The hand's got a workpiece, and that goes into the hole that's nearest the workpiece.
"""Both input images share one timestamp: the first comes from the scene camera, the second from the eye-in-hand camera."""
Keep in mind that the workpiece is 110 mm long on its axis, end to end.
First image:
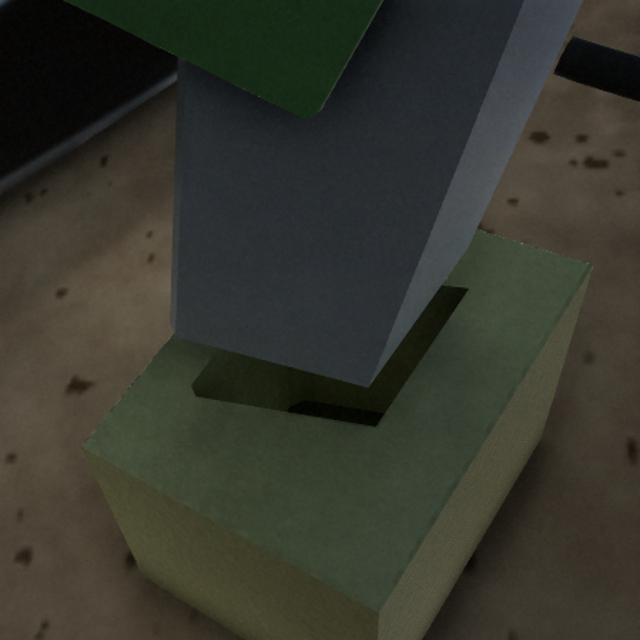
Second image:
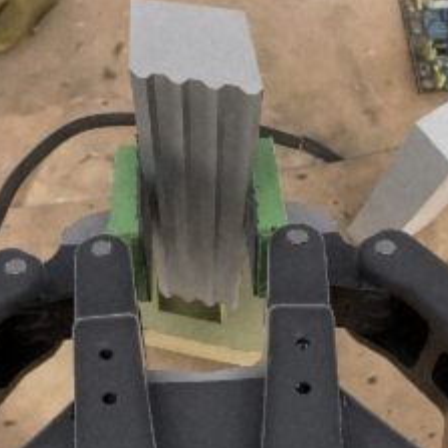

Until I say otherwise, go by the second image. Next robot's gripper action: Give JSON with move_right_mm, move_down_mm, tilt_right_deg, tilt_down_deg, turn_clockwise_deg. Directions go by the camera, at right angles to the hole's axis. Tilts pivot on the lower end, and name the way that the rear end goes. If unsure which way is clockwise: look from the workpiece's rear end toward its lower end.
{"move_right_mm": -3.7, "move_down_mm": 0.4, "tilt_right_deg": 0, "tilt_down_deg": 12, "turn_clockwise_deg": 0}
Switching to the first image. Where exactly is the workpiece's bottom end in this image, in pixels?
(318, 288)
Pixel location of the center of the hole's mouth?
(326, 340)
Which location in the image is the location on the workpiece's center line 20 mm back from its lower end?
(344, 187)
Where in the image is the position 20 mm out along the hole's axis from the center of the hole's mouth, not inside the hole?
(321, 252)
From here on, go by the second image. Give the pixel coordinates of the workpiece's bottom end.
(195, 269)
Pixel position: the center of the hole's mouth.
(186, 281)
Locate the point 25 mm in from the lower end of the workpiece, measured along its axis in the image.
(194, 236)
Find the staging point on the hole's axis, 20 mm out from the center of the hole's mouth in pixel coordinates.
(184, 268)
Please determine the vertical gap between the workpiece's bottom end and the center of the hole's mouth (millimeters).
16.6 mm
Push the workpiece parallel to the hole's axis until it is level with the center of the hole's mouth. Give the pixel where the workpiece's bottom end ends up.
(195, 280)
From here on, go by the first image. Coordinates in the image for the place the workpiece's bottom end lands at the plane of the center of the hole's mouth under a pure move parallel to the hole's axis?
(322, 359)
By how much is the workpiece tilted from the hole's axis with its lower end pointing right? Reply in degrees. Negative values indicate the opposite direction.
-11
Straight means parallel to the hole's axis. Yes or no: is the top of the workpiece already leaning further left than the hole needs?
no
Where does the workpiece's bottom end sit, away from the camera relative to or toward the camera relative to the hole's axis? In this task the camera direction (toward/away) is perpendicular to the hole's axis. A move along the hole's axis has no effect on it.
toward
